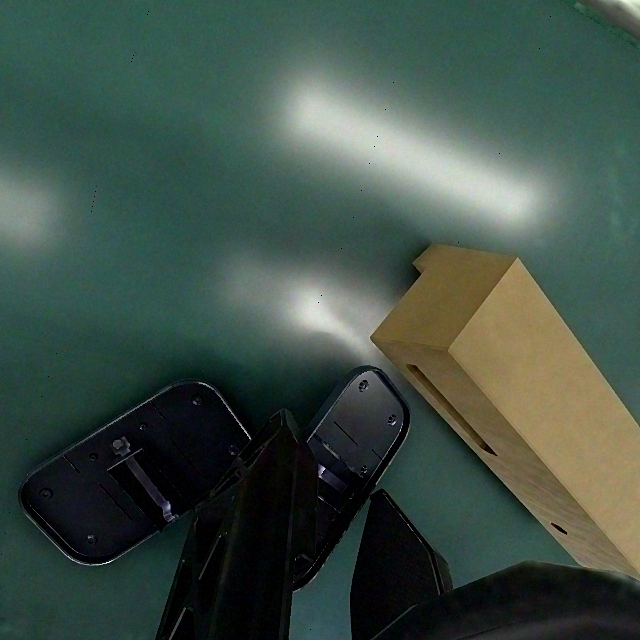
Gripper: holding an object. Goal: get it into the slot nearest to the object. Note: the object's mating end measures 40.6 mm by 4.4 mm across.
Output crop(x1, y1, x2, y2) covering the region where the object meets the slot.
crop(220, 200, 580, 560)
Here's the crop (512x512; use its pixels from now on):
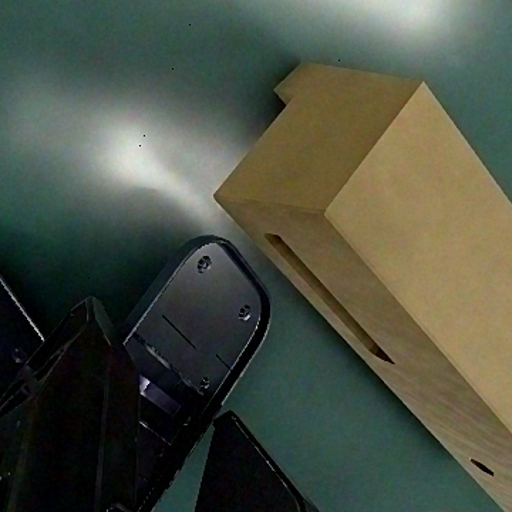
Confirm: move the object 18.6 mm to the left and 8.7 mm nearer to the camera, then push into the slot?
No. That move goes the wrong way. Swing the object's back end 3° to the left, pivoting on its leading end. Twist it 20° anticlockwise, as seen from its back end. Shift the object 18.6 mm to the right and 8.7 mm nearer to the camera. Then guide it straight in.
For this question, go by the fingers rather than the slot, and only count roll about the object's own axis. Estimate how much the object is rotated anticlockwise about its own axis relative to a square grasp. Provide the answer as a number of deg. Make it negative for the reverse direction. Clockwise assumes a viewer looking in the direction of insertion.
-21
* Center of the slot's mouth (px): [329, 300]
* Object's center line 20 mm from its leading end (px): [195, 337]
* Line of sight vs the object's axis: 76°
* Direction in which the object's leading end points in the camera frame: [0.59, -0.76, 0.27]
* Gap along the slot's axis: 2.8 mm
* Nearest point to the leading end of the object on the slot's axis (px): [322, 310]
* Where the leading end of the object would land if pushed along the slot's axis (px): [252, 255]
